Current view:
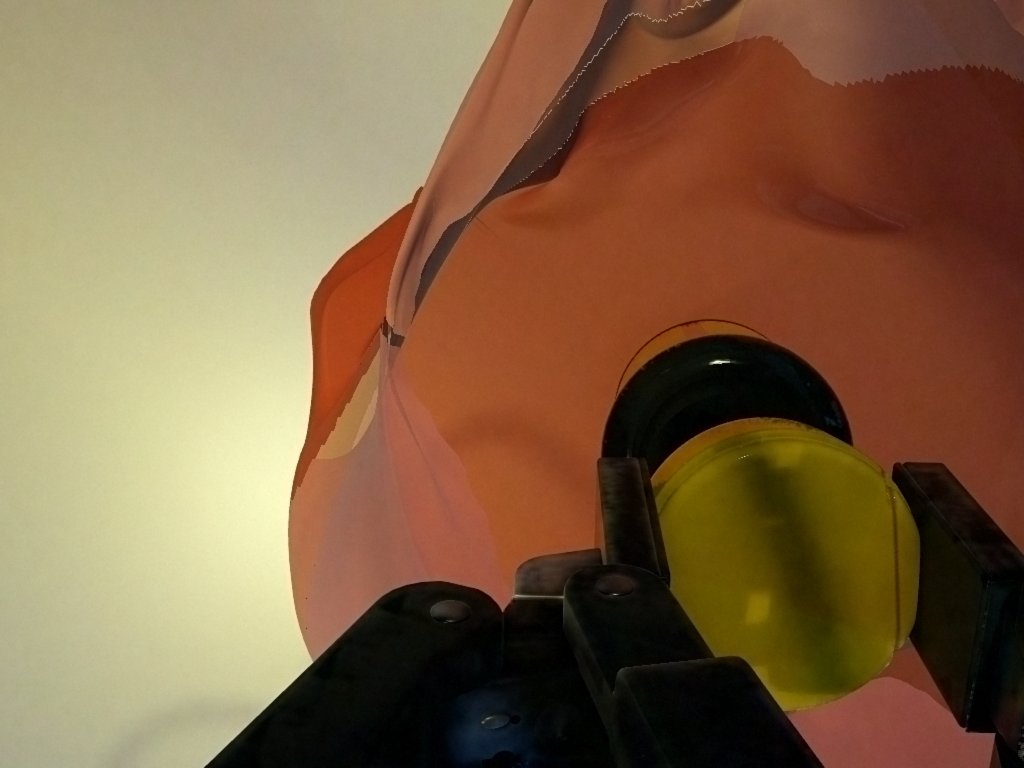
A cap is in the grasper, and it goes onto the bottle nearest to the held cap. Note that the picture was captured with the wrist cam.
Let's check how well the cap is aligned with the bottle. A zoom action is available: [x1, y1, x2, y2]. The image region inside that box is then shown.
[530, 298, 1000, 768]
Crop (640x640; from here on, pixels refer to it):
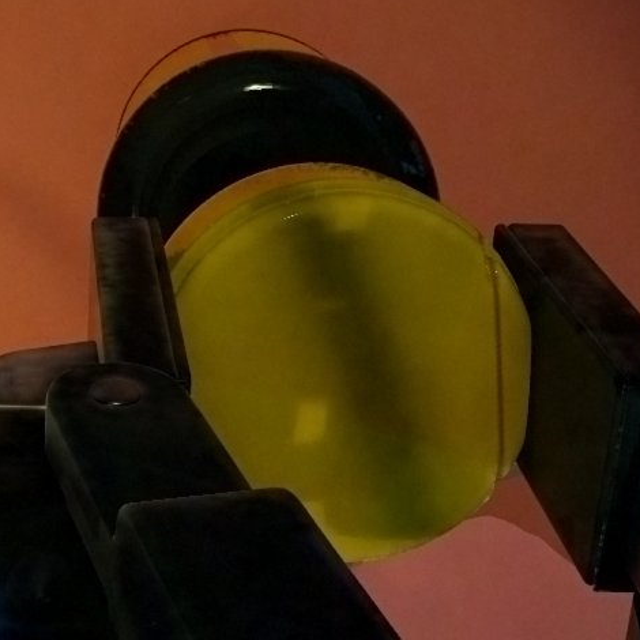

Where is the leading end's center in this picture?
[314, 336]

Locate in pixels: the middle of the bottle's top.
[279, 254]

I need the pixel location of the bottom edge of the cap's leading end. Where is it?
[308, 505]

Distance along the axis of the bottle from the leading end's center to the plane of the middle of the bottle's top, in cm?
Can't tell exactly when looking along the axis: roughly 1.40 to 3.50 cm. A side view would settle it.

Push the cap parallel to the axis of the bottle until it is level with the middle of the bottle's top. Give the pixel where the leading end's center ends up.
[295, 289]

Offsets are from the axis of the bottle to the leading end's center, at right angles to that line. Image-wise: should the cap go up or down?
Up

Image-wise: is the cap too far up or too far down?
Too far down

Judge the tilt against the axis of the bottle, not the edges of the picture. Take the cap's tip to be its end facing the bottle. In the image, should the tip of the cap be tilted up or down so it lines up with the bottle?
down

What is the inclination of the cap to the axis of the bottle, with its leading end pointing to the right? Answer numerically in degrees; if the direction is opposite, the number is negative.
-6

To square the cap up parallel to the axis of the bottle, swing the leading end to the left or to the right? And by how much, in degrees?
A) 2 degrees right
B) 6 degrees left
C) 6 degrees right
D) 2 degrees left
C
